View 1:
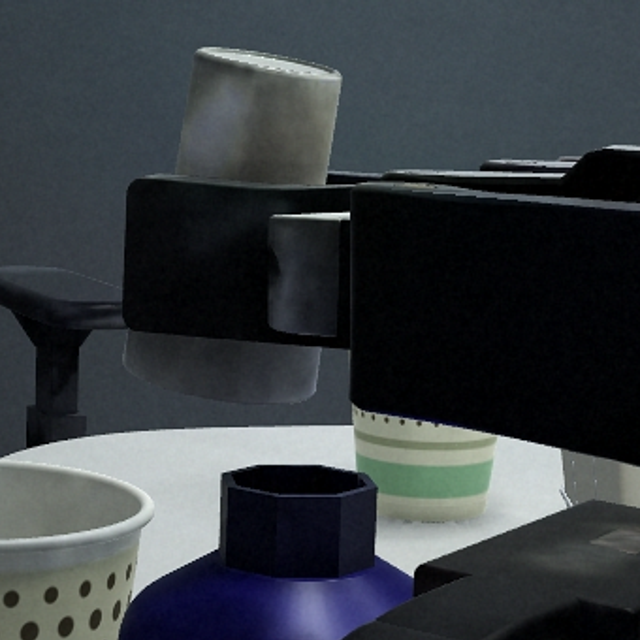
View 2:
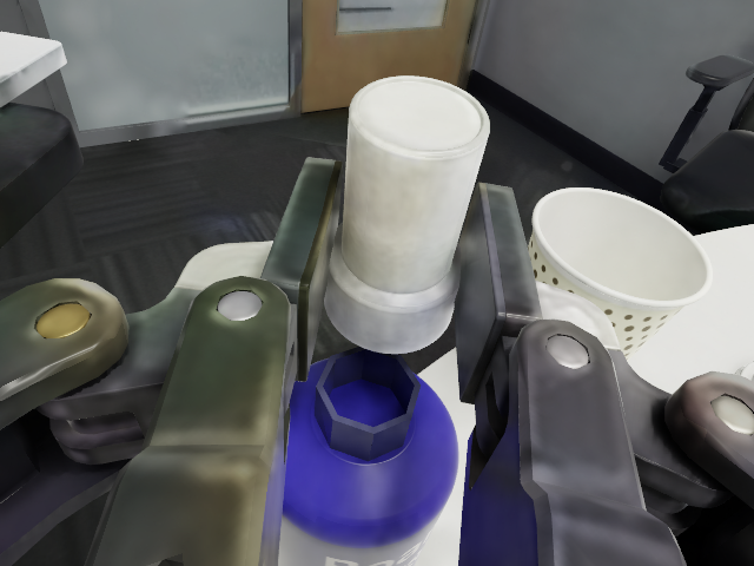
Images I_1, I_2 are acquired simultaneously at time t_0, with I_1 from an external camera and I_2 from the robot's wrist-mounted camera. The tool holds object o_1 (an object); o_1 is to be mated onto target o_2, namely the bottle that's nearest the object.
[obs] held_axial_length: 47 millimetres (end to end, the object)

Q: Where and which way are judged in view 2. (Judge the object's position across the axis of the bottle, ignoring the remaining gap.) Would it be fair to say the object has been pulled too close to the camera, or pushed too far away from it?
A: pushed

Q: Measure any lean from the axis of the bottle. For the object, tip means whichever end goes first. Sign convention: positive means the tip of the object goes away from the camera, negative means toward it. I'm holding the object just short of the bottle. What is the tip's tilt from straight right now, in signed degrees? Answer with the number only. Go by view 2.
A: 8.4

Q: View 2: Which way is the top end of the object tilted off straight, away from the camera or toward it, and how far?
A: Toward the camera, 8.4 degrees

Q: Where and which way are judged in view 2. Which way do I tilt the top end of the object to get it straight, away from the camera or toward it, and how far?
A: Away from the camera, 8.4 degrees

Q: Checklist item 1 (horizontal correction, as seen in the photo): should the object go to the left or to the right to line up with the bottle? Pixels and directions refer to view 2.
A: Left

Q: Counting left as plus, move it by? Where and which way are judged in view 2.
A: 0.7 mm

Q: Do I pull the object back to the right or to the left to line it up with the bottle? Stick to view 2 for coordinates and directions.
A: left
